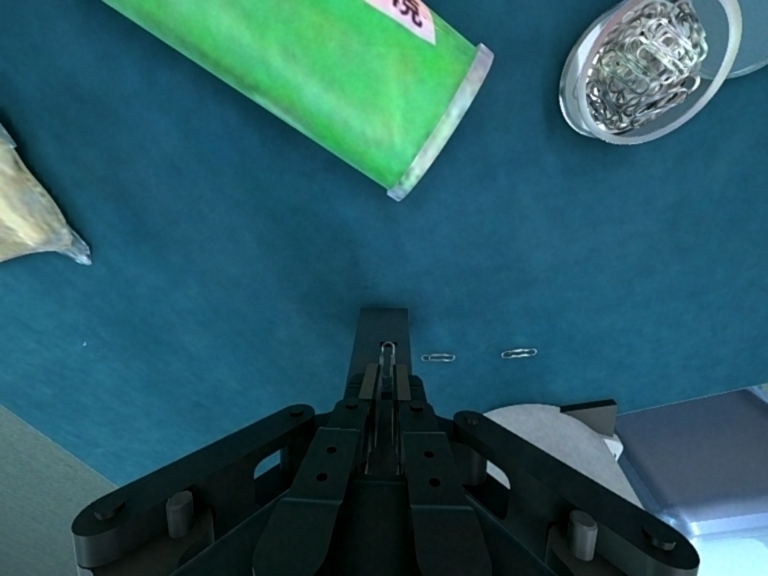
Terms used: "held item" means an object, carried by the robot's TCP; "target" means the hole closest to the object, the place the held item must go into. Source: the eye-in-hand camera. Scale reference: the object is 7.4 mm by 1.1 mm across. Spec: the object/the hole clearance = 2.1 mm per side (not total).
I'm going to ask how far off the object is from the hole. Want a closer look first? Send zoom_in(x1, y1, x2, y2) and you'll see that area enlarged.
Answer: zoom_in(350, 320, 450, 420)
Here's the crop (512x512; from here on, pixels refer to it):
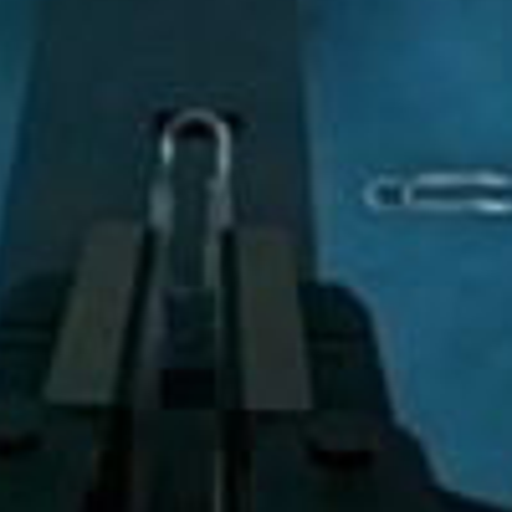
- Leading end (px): (188, 346)
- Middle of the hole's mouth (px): (187, 387)
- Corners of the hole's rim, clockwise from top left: (132, 365), (244, 368), (244, 409), (128, 406)
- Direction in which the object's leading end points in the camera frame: [-0.01, 0.92, 0.39]
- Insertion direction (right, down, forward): [0.00, 0.88, 0.48]
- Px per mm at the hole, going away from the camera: 7.8
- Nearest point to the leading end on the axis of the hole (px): (187, 358)
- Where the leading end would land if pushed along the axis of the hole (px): (188, 375)
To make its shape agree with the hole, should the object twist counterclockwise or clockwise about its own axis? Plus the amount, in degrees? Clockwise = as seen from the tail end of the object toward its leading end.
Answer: Clockwise, 5 degrees
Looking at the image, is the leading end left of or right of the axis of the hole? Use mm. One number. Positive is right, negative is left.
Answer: 0
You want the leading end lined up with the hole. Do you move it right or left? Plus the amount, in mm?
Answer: 0 mm
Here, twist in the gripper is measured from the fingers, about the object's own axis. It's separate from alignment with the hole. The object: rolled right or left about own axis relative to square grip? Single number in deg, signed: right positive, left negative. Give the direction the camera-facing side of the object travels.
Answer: 5
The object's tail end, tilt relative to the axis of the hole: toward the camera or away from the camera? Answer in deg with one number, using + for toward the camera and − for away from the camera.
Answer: -6
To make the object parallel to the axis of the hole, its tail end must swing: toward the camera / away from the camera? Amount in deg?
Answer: Toward, 6 degrees
